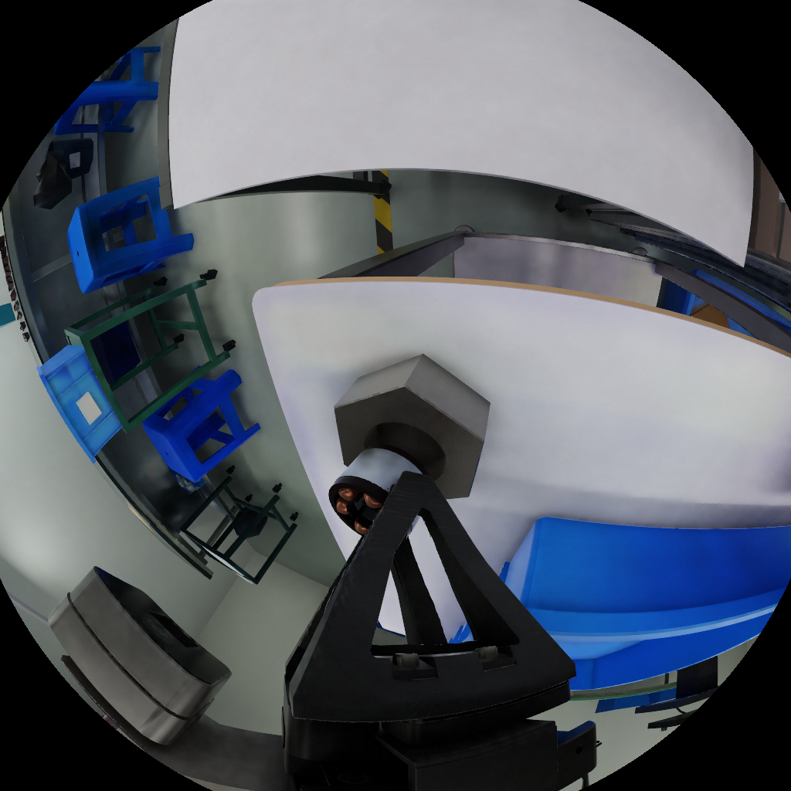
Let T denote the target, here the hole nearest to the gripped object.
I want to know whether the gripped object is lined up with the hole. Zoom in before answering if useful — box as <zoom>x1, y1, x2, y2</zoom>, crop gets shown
<zoom>300, 370, 470, 540</zoom>
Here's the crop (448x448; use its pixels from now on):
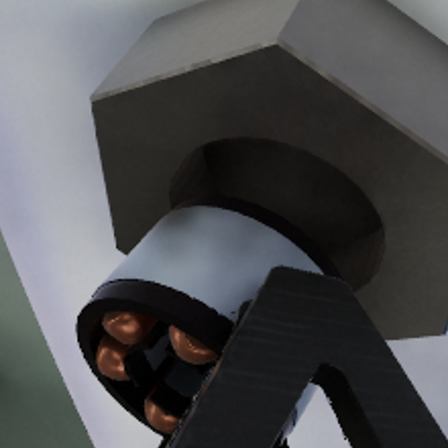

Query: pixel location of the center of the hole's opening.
(274, 226)

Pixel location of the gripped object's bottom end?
(251, 281)

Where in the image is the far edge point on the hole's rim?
(246, 287)

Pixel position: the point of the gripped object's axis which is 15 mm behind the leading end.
(205, 345)

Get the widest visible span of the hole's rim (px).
227

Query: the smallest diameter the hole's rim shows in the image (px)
148

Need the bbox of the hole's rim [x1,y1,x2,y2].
[169, 137, 386, 301]

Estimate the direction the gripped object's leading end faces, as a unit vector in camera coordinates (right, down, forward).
[0.47, -0.47, 0.75]

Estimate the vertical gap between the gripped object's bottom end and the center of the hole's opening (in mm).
10.8

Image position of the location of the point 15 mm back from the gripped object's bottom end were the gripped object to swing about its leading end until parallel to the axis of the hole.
(218, 353)

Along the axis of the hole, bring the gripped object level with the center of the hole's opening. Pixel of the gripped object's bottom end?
(273, 235)

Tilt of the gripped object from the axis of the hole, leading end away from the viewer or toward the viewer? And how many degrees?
1° away

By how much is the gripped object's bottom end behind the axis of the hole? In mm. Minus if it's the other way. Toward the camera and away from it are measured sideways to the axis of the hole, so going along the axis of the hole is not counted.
2.2

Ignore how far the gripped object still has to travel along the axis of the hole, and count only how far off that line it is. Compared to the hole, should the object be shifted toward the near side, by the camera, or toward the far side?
Toward the near side, 2.2 mm.

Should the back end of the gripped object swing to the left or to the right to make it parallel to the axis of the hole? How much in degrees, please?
9° right

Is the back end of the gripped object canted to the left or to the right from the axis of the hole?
left
